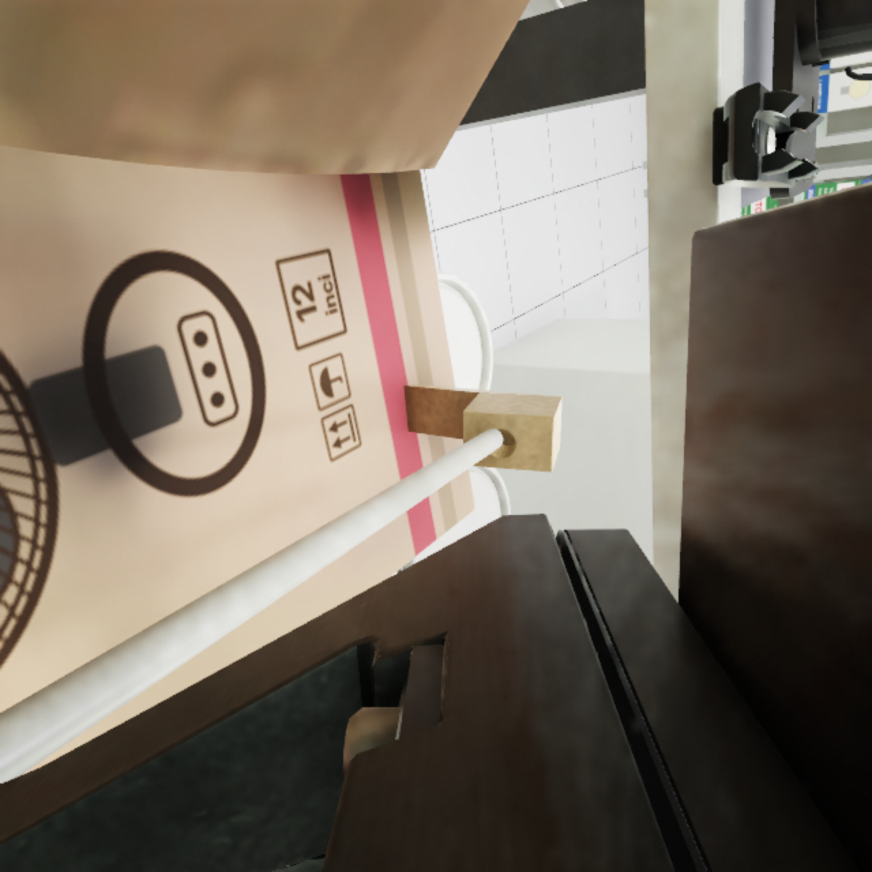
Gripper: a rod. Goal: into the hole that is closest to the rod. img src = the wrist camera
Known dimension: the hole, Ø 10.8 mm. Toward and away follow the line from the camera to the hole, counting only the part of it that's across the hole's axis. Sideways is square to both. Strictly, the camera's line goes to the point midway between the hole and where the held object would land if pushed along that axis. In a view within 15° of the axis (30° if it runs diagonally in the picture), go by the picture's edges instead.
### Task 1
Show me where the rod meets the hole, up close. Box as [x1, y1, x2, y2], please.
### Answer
[430, 360, 570, 500]
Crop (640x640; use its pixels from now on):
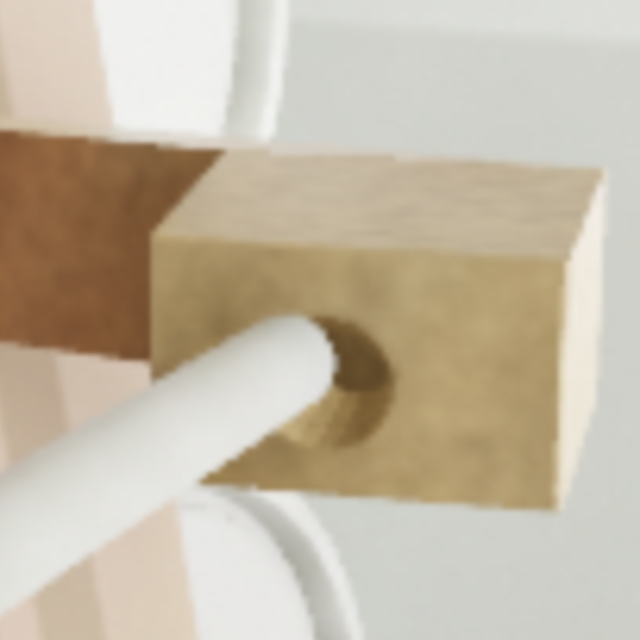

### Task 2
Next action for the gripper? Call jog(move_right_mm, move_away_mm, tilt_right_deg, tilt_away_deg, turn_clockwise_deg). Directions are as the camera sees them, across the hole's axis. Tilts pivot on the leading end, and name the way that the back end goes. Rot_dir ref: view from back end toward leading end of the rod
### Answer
jog(3.2, 1.0, 9, 1, 0)
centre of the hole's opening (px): [323, 384]
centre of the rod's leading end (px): [288, 361]
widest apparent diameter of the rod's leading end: 96 px
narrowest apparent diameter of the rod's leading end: 89 px
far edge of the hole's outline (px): [289, 440]
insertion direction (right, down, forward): [0.26, -0.29, 0.92]
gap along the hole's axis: 2.5 mm
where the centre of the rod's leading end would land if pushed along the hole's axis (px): [294, 351]
